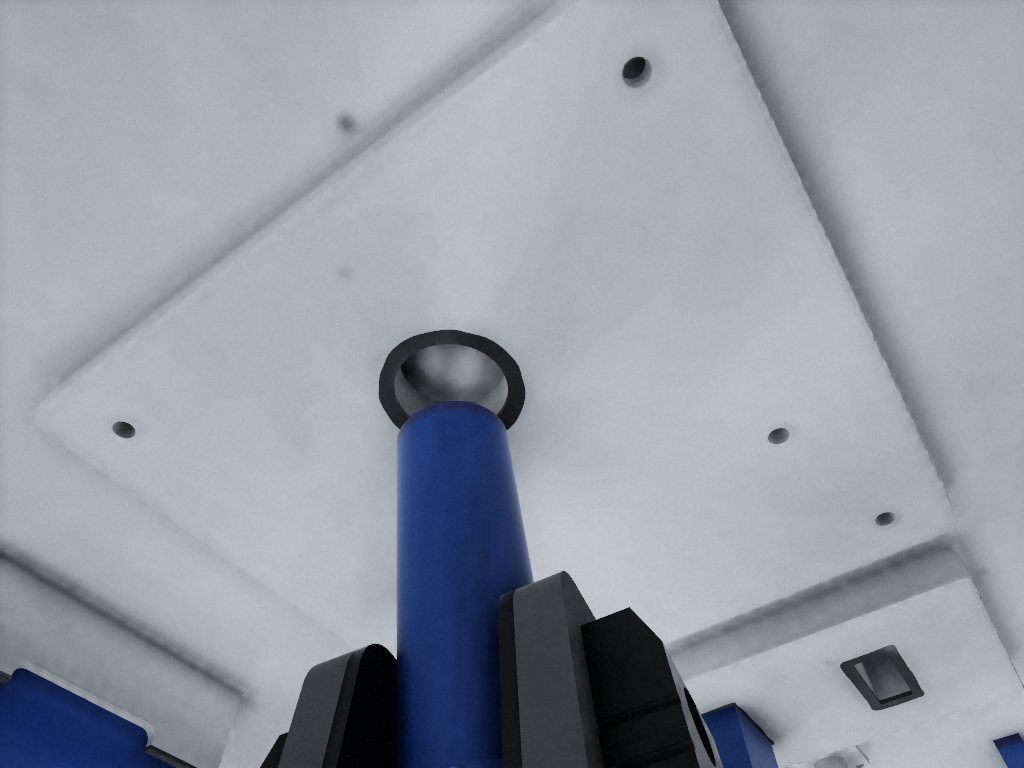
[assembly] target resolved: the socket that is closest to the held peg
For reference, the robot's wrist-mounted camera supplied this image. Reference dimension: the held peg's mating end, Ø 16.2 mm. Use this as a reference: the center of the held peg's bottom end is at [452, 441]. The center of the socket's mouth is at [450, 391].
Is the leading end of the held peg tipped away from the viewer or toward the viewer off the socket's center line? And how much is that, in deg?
toward, 1.5°

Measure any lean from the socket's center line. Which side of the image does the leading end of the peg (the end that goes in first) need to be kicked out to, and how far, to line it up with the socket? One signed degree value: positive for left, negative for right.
-6.7°

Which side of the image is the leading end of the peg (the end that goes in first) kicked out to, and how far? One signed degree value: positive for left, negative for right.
6.7°

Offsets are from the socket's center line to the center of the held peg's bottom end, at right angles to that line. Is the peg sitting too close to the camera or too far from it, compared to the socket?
Too far

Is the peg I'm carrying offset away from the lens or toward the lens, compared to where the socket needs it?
It's offset away from the lens.
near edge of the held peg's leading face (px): [455, 398]
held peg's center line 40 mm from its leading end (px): [478, 705]
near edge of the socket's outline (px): [454, 343]
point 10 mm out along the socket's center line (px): [447, 435]
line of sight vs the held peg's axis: 42.9°
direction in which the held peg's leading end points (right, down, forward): [-0.13, -0.62, 0.78]
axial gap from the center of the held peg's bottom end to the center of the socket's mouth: 6 mm
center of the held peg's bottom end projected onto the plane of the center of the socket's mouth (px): [454, 413]
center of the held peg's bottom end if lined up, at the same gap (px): [448, 418]
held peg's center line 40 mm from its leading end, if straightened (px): [433, 701]
